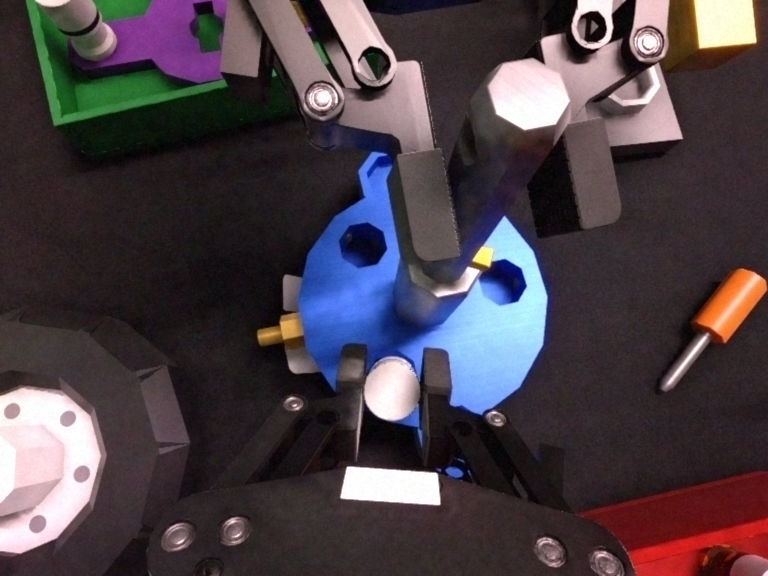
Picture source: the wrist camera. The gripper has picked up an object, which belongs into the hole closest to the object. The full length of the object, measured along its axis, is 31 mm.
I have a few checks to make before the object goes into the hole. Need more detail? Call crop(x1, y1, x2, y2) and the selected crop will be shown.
crop(340, 330, 460, 450)
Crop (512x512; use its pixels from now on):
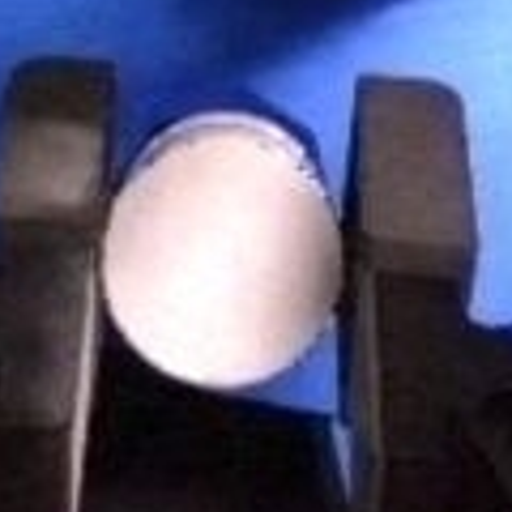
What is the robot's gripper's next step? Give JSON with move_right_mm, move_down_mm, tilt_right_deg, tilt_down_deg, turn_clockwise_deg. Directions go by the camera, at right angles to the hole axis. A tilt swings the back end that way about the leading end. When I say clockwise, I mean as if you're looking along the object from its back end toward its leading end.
{"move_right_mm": 0.2, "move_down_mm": -1.8, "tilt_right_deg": 3, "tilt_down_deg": -10, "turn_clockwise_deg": 0}
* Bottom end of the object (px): [223, 214]
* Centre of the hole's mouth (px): [223, 196]
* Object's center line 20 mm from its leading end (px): [223, 243]
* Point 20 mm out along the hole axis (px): [236, 179]
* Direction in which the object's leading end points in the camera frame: [0.02, 0.08, 1.00]
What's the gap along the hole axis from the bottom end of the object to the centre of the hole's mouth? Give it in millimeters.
Unclear when looking along the axis: probably 0 to 10 mm. A side view would settle it.
